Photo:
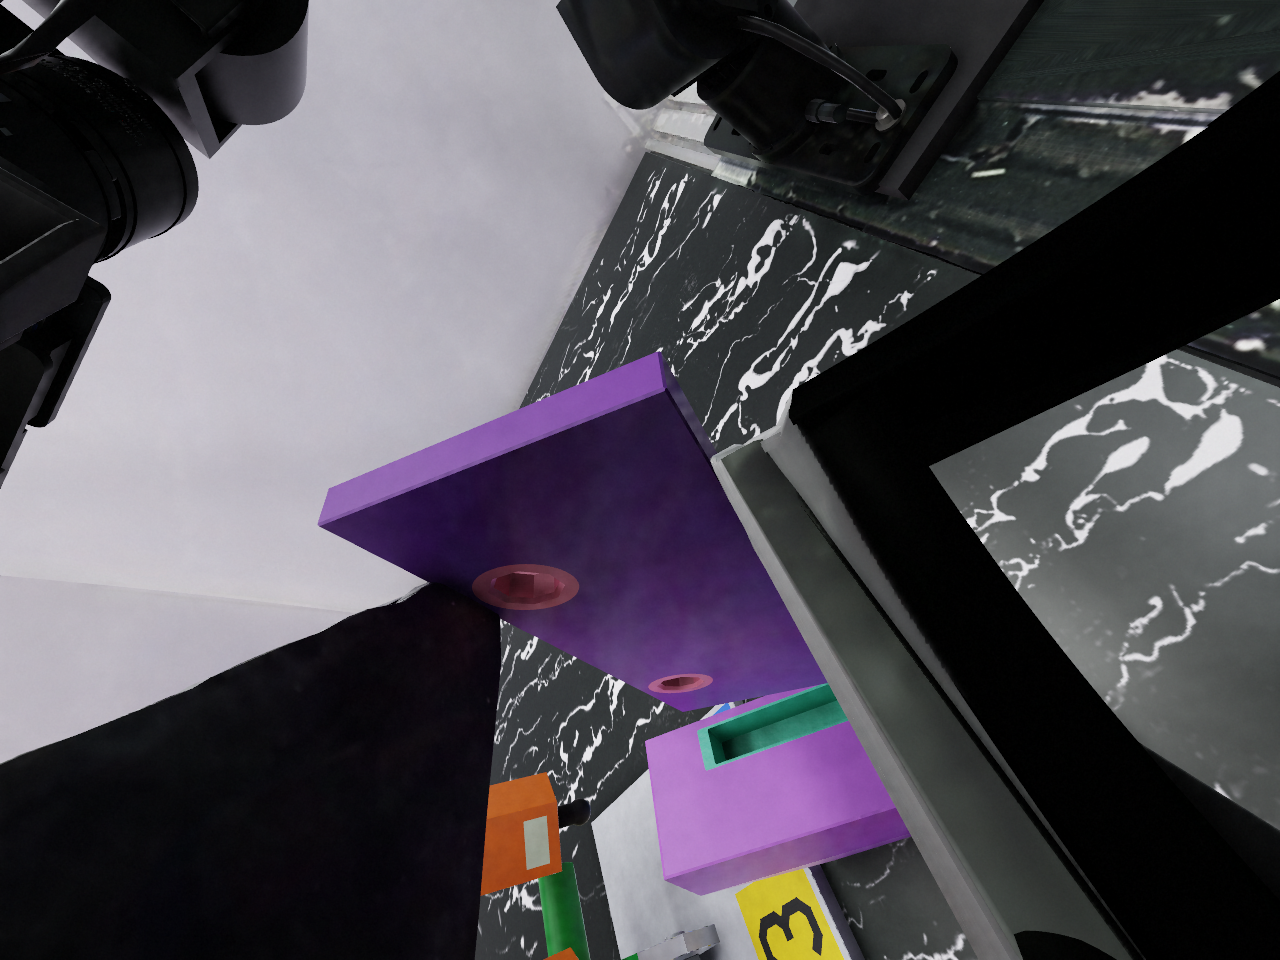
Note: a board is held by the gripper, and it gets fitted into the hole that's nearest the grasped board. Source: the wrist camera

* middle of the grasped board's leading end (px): (755, 686)
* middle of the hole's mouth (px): (784, 719)
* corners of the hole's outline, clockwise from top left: (707, 729), (854, 674), (871, 709), (715, 764)
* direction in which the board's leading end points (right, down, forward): [0.42, 0.51, 0.75]
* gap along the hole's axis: 27.3 mm
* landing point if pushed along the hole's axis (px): (782, 720)
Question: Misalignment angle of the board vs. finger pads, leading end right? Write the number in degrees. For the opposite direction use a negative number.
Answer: 1
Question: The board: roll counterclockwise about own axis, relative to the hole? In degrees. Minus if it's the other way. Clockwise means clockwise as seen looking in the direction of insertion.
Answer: -8
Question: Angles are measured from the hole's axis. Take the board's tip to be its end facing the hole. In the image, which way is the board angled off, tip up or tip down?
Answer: Tip up
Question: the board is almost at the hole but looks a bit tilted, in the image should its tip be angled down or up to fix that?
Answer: its tip should be angled down.
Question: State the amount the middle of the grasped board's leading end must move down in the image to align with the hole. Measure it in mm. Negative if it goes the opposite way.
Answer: -0.1
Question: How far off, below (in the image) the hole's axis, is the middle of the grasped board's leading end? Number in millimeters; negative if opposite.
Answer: 0.1
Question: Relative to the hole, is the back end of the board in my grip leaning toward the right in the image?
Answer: Yes
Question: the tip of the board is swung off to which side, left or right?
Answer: left
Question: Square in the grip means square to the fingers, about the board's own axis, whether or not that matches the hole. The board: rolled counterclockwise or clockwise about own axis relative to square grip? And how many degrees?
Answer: 9° clockwise
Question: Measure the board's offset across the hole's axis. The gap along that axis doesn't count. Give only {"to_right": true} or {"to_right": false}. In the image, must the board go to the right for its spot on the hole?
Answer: {"to_right": true}
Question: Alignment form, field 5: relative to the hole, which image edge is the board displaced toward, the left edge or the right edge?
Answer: Left edge
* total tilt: 12°
